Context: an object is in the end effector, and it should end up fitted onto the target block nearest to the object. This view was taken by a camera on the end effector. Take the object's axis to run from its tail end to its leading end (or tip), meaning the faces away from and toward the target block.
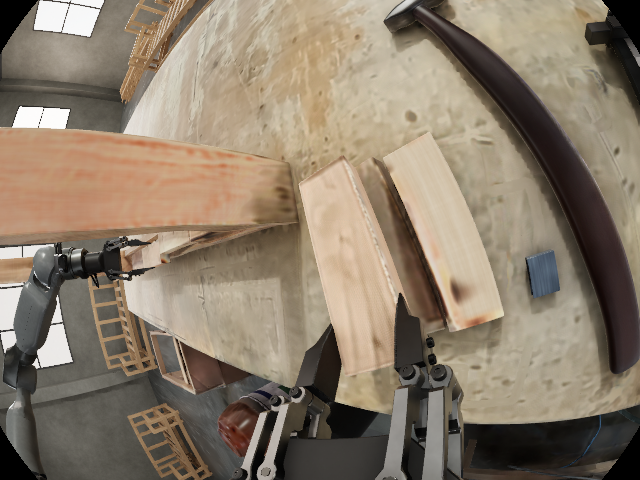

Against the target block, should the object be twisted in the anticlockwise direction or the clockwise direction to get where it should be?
clockwise
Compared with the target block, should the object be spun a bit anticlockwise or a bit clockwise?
clockwise
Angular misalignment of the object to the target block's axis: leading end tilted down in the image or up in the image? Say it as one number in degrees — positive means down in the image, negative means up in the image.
+20
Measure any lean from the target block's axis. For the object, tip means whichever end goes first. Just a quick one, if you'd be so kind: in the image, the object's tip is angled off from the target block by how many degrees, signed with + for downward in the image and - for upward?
+20°
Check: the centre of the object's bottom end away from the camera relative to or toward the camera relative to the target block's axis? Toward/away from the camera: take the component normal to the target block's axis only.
away
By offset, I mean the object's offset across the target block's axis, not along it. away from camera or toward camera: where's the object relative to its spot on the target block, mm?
away from camera, 7.3 mm
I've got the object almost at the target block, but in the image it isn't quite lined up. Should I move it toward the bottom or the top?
top
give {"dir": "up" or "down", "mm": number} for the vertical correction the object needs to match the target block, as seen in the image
{"dir": "up", "mm": 1.3}
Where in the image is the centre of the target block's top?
[385, 251]
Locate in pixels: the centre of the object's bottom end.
[359, 259]
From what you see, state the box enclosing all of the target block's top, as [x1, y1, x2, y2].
[328, 155, 446, 343]
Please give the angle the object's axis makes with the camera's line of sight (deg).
30
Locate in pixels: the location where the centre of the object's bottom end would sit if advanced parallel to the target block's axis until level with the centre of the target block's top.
[377, 254]
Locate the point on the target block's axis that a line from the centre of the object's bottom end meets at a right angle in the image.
[367, 255]
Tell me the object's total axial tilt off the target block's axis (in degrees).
20
